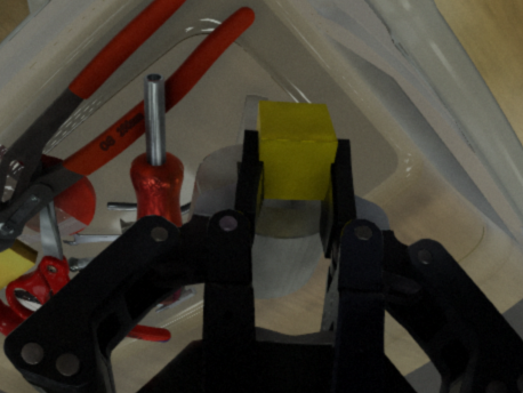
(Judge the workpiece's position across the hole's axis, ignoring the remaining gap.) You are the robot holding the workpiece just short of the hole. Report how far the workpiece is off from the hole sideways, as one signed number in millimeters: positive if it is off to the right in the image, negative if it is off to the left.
+6 mm

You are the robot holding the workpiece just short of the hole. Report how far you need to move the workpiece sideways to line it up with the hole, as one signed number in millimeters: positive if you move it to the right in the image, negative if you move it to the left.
-6 mm

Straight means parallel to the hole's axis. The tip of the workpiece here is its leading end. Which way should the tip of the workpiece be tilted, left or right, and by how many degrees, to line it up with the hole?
Left, 7 degrees

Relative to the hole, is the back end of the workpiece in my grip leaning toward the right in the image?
No

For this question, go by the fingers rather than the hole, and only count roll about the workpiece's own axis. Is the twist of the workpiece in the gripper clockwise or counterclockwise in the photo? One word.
counterclockwise

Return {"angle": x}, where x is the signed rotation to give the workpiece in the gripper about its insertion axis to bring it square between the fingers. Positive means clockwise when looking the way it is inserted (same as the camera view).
{"angle": 5}

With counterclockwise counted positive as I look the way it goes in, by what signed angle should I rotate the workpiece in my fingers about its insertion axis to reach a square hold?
-5°

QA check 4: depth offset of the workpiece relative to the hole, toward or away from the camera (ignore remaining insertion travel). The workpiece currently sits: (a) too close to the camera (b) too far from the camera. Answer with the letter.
a

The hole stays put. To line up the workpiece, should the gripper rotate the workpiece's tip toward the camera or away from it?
Rotate the tip 2° toward the camera.

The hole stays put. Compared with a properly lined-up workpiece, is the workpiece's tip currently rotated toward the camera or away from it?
The tip is rotated 2° away from the camera.
